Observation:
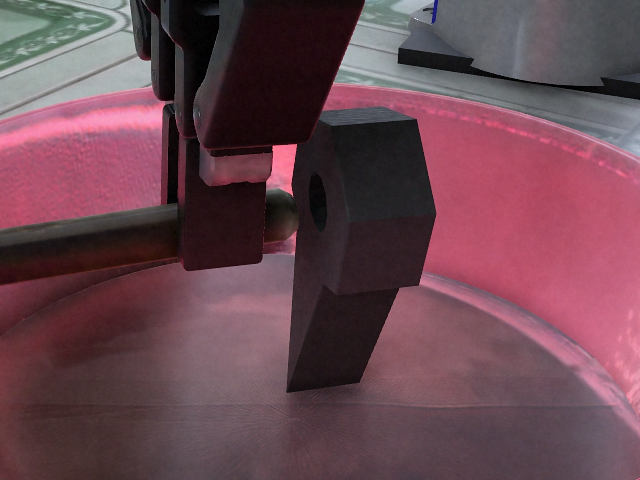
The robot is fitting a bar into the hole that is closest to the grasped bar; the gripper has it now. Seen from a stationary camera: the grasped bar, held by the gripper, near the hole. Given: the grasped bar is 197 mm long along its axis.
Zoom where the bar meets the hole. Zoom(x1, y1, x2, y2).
zoom(90, 90, 350, 350)
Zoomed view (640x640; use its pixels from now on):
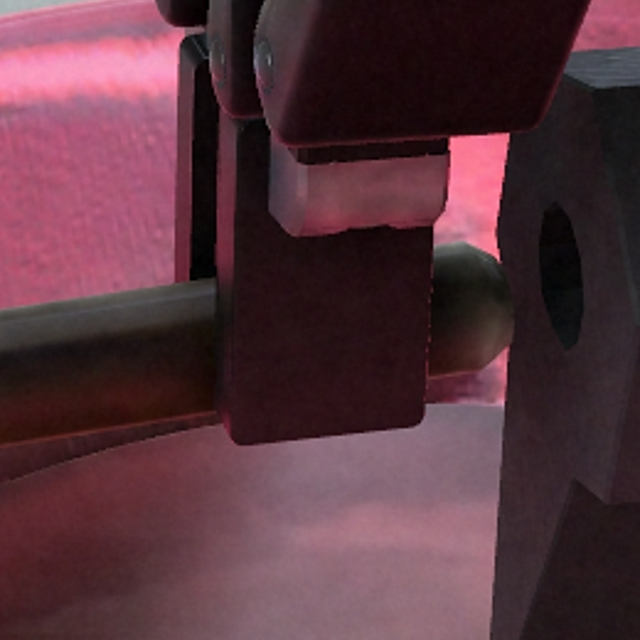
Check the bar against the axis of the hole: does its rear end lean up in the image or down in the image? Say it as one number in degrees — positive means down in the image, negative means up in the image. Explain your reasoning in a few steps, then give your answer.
Leading end at (512, 300)
50 mm back along its center line: (78, 366)
If it were straight, that would be at (75, 343)
The difference has a component of 23.8 px down in the image
At about 9.14 px/mm, that's 23.8 / 9.14 = 2.6 mm
Its rear end leans asin(2.6 / 50) = 3° that way, so its leading end points up in the image
Answer: 3
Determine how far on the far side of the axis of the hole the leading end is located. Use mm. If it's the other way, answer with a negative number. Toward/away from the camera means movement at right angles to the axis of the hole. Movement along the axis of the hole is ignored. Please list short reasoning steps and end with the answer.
Leading end at (512, 300), hole at (560, 276)
Gap along the axis ≈ 6.2 mm
Pushed straight in, it lands at (564, 295)
Its miss has a component of 2.3 px toward the camera
Scale that way ≈ 2.51 px/mm
Offset = 2.3 / 2.51 = 0.9 mm
Answer: -0.9
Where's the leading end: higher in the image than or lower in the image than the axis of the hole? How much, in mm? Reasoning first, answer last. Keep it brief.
Leading end at (512, 300), hole at (560, 276)
Gap along the axis ≈ 6.2 mm
Pushed straight in, it lands at (564, 295)
Its miss has a component of 19.1 px down in the image
Scale that way ≈ 8.74 px/mm
Offset = 19.1 / 8.74 = 2.2 mm
Answer: lower, 2.2 mm
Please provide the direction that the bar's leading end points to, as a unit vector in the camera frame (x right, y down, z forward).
[0.94, -0.15, 0.29]
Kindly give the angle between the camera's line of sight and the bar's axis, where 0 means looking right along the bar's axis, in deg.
74 degrees
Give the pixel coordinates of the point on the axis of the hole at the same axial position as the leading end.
(508, 281)
